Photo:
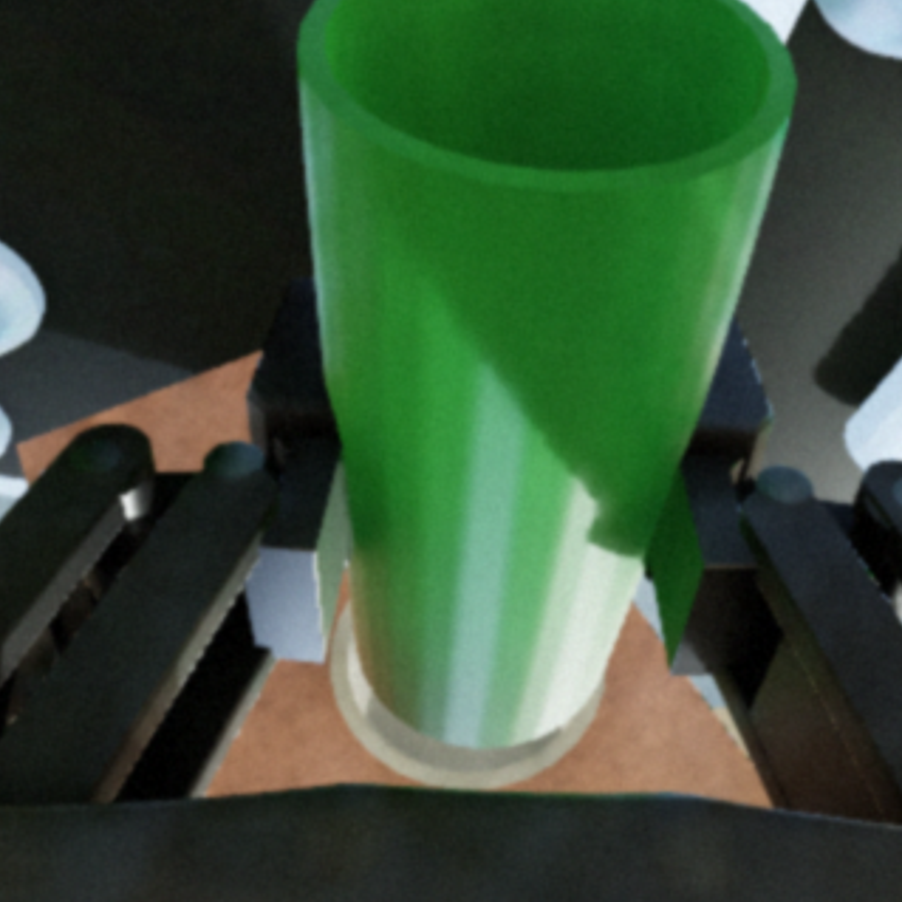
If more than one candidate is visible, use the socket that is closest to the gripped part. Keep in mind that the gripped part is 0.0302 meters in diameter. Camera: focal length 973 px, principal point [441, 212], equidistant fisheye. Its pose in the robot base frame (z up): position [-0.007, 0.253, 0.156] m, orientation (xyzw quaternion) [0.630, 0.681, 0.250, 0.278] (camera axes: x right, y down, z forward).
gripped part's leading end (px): [482, 630]
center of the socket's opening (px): [468, 658]
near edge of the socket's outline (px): [457, 772]
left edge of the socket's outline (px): [348, 645]
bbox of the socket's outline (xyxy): [348, 553, 587, 771]
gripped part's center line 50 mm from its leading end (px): [516, 355]
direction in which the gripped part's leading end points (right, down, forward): [-0.02, 0.77, 0.64]
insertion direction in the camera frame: [0.00, 0.72, 0.69]
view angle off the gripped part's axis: 26°
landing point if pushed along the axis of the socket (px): [475, 692]
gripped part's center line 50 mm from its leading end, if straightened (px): [507, 390]

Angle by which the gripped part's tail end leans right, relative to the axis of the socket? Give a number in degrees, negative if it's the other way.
+1

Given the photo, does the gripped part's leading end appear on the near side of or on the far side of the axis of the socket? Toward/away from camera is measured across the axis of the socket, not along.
near side

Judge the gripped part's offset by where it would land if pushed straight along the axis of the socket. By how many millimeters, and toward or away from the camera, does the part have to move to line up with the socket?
5.1 mm away from the camera.

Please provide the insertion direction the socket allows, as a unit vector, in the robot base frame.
[1.00, 0.05, 0.00]

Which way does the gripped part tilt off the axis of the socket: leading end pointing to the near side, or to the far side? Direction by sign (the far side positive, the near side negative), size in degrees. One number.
-4

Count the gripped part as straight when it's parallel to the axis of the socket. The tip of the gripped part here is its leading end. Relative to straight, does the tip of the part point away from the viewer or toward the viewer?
toward

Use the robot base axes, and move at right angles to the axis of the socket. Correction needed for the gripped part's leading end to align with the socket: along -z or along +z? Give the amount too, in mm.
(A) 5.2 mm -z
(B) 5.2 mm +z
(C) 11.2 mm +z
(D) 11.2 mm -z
A

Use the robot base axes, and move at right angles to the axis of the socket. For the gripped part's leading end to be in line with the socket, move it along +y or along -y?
-y

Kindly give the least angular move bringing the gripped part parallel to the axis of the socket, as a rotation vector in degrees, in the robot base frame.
[0, 4, 1]

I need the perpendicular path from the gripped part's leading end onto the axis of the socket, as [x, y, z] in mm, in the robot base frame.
[0.1, -1.3, -5.2]
